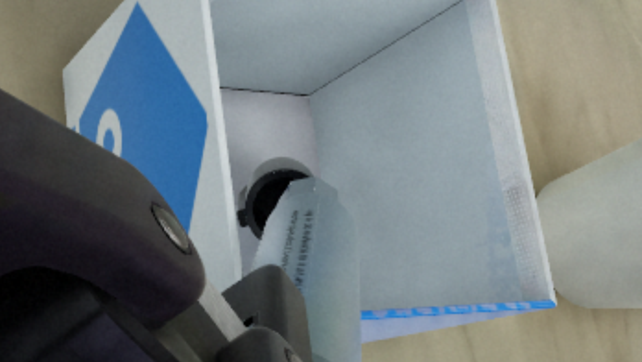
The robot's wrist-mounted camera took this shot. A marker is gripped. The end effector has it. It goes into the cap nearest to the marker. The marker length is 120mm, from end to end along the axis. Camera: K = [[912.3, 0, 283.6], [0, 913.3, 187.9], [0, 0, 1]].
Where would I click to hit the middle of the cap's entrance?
(285, 209)
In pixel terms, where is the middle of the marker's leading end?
(310, 207)
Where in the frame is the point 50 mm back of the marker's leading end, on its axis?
(299, 272)
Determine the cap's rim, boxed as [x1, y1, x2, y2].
[252, 177, 317, 241]
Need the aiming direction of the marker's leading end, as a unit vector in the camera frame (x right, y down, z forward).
[0.07, -0.23, 0.97]
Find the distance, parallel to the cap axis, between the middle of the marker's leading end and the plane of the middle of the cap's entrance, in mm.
Can't tell exactly when looking along the axis: probably 10 to 36 mm. A look from the side would settle it.
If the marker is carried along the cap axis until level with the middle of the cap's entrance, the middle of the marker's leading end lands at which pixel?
(305, 194)
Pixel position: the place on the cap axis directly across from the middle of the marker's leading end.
(287, 223)
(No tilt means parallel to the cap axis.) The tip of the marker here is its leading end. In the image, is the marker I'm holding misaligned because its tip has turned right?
Yes
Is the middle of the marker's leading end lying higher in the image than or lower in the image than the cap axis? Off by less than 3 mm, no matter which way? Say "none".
Higher
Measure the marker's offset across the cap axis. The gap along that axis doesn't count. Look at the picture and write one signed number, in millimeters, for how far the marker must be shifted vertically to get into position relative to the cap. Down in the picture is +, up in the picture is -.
+4.1 mm
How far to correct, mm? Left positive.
5.6 mm
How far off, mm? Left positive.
-5.6 mm
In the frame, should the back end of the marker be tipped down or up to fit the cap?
up
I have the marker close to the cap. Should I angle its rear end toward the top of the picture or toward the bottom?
Top
